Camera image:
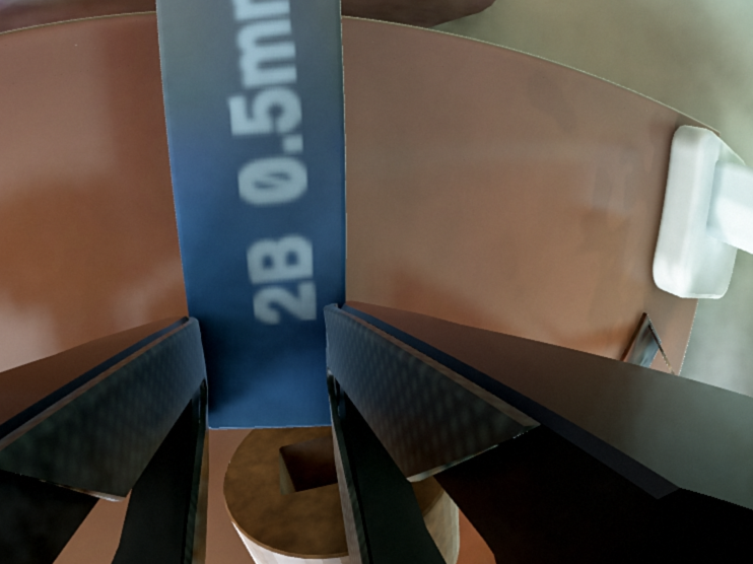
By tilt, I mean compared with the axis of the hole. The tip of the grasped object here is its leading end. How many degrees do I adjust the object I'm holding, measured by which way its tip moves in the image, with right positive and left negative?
14°
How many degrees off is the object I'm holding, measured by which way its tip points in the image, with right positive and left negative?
-14°
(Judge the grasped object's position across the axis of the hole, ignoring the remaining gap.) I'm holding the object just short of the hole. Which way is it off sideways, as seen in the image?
Left.
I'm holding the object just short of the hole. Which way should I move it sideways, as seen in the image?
Right.
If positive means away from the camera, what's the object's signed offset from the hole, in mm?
-4 mm
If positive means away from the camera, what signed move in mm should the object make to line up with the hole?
+4 mm
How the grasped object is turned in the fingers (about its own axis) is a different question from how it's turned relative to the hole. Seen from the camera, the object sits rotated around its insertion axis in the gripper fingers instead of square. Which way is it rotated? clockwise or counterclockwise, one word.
clockwise
